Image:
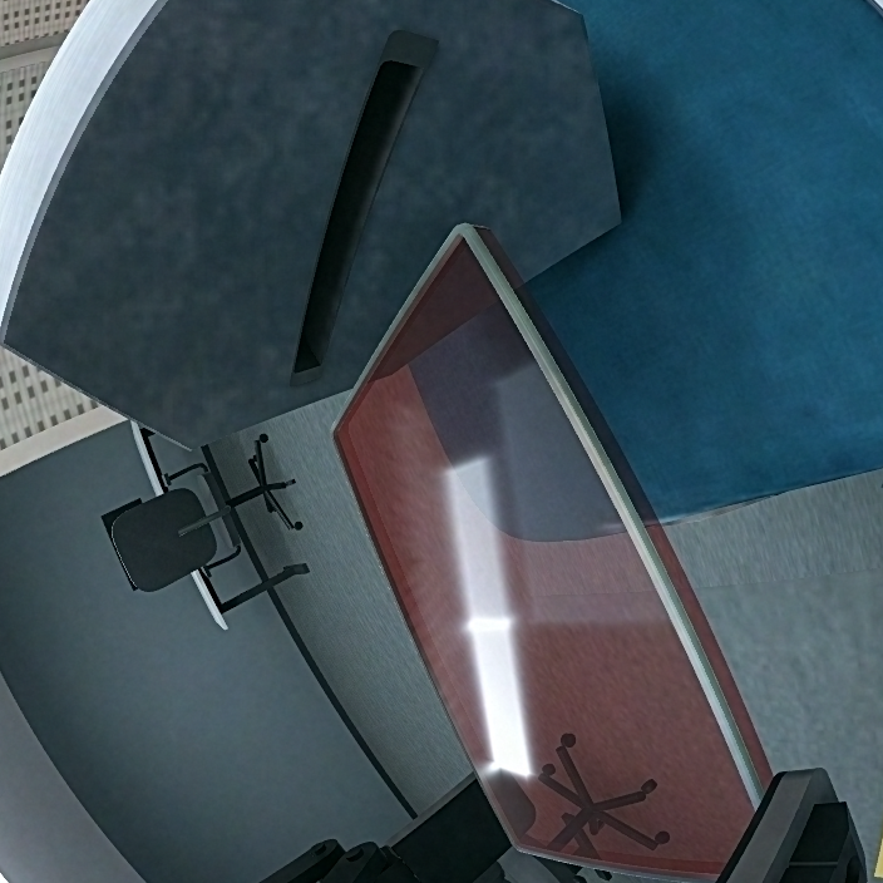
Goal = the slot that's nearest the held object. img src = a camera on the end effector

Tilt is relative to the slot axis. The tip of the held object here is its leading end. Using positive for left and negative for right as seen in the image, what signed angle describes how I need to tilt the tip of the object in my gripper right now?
10.5°
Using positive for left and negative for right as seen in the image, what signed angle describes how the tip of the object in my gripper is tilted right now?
-10.5°
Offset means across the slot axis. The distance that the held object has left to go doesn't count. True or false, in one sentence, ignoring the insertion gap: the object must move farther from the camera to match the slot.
False, it must not move farther from the camera.
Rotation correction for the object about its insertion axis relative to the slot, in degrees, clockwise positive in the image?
-4.4
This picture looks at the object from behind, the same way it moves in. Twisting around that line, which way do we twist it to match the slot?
Counterclockwise.
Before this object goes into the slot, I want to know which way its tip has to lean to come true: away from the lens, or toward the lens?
Toward the lens
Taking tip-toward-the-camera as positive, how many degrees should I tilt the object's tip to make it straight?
2.3 degrees
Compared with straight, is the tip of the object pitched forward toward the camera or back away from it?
The tip is pitched back away from the camera.
